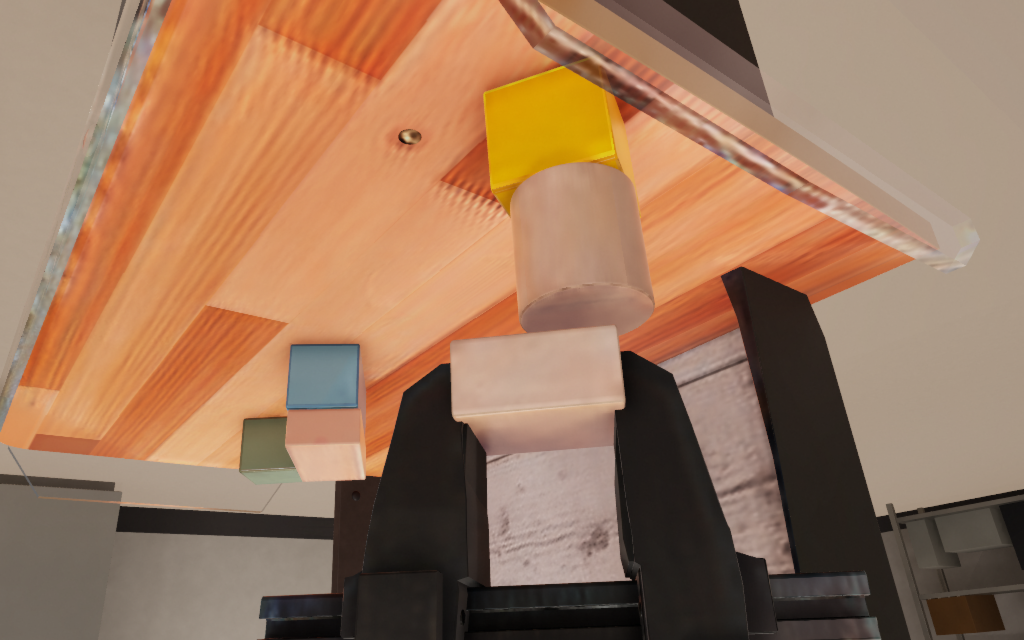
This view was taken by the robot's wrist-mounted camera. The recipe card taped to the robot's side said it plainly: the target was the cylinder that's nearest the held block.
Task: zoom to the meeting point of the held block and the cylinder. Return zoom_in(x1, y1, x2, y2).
zoom_in(350, 170, 730, 550)
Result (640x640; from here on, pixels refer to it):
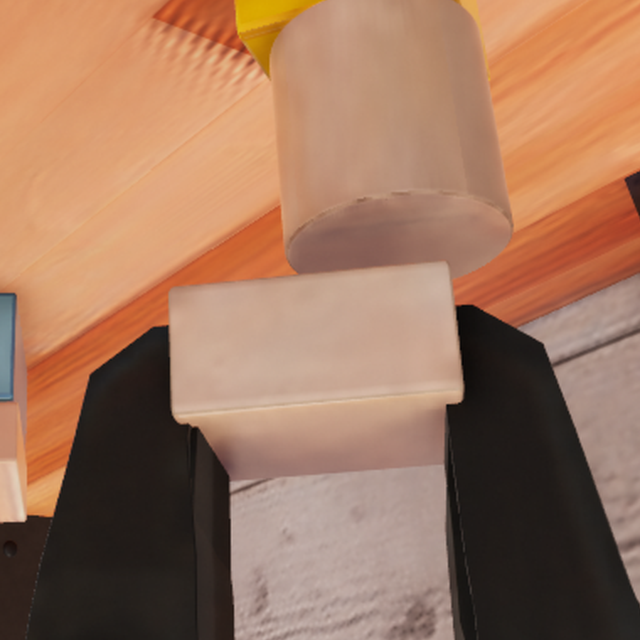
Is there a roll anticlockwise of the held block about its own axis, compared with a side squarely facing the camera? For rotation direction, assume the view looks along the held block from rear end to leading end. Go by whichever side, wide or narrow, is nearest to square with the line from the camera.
yes
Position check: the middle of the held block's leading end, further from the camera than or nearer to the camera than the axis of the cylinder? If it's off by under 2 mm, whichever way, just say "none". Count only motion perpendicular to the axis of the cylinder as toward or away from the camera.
nearer
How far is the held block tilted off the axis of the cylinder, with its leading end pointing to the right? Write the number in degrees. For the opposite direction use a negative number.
1
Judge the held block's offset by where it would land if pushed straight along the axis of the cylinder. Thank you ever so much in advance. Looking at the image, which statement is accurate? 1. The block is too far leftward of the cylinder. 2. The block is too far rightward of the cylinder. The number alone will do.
1
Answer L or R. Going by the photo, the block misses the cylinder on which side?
L
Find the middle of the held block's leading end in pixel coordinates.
[319, 319]
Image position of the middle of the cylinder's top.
[399, 247]
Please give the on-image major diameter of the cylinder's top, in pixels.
230 px
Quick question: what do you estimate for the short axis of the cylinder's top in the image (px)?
97 px
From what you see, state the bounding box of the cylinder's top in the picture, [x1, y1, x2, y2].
[286, 193, 515, 293]
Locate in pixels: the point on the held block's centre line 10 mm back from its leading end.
[325, 402]
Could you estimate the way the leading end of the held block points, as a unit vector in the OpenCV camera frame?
[-0.05, -0.91, 0.42]
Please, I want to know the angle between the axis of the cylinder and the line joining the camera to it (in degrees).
65 deg
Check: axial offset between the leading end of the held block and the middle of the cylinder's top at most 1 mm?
no
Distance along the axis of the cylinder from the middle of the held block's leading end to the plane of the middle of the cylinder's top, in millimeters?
12.4 mm
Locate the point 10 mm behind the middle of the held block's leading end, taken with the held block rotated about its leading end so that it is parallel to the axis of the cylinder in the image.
[327, 402]
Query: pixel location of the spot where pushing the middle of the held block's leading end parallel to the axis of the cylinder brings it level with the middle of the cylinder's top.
[310, 224]
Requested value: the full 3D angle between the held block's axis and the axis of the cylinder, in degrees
1 deg
